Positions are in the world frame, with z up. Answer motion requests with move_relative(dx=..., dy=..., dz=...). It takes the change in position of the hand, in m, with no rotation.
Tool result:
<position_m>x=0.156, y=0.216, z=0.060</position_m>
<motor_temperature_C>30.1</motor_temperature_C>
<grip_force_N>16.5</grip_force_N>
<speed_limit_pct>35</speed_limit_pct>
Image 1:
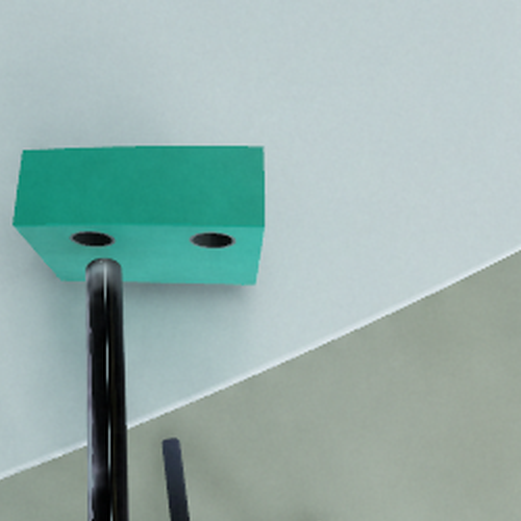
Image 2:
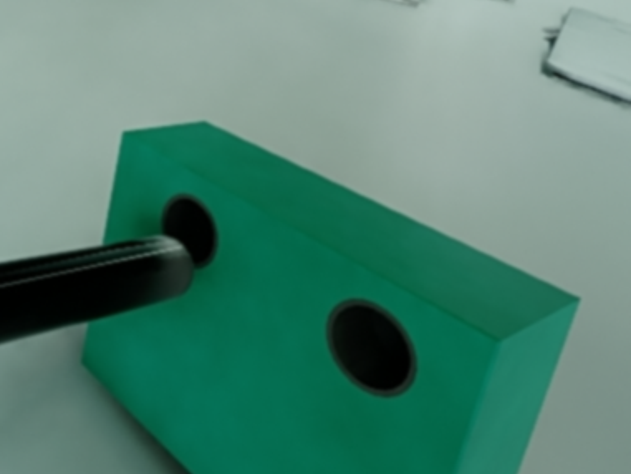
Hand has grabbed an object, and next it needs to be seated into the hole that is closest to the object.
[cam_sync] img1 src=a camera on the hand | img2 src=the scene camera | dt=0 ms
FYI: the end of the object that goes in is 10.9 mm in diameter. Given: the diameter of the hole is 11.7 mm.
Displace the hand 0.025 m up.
move_relative(dx=0.000, dy=0.000, dz=0.025)
